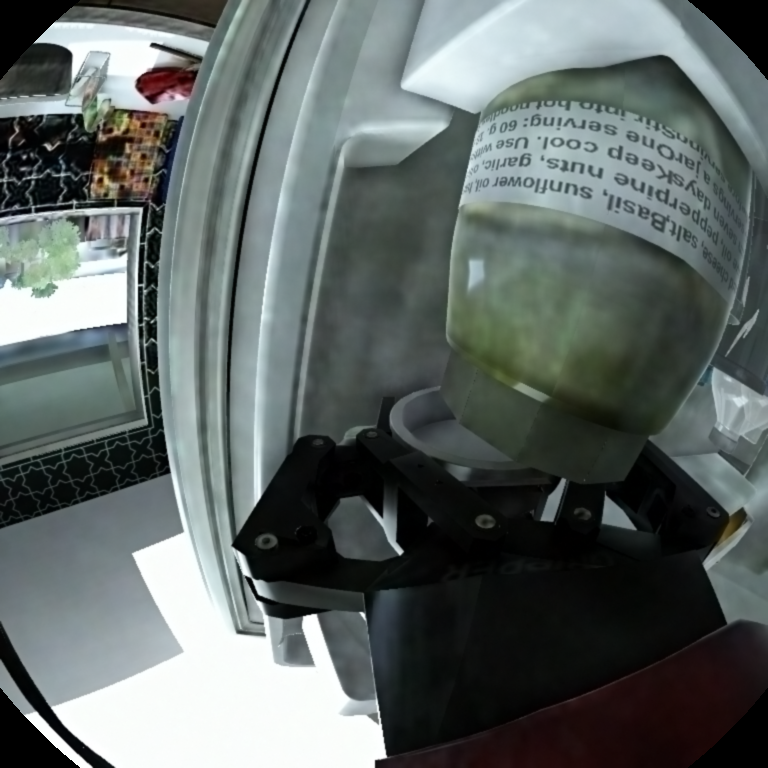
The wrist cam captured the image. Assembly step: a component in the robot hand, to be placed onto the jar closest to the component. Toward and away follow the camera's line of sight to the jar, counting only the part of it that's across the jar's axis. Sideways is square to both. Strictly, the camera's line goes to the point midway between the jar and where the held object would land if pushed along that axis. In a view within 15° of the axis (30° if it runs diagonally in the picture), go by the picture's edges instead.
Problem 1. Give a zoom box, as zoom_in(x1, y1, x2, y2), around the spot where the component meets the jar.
zoom_in(270, 180, 660, 570)
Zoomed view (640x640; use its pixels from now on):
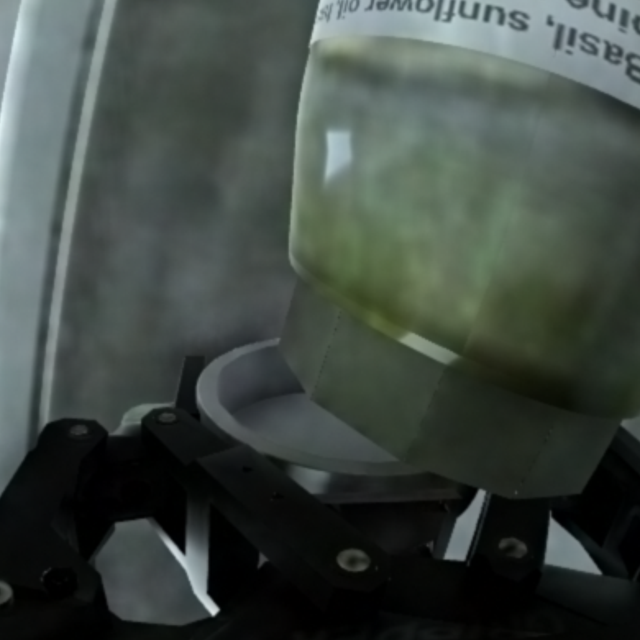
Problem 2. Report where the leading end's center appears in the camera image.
[348, 388]
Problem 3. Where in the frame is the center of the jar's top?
[443, 388]
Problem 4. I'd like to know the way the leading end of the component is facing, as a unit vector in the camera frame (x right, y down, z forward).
[0.01, -0.94, -0.34]
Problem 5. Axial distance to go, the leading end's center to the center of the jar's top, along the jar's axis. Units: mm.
17.7 mm
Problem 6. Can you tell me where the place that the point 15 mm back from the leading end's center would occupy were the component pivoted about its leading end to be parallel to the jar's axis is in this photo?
[329, 438]
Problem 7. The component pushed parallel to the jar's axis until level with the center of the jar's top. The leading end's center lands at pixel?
[373, 323]
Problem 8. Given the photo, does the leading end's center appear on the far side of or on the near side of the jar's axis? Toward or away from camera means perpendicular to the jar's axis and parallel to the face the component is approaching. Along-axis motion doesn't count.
Far side
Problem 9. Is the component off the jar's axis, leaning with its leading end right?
No
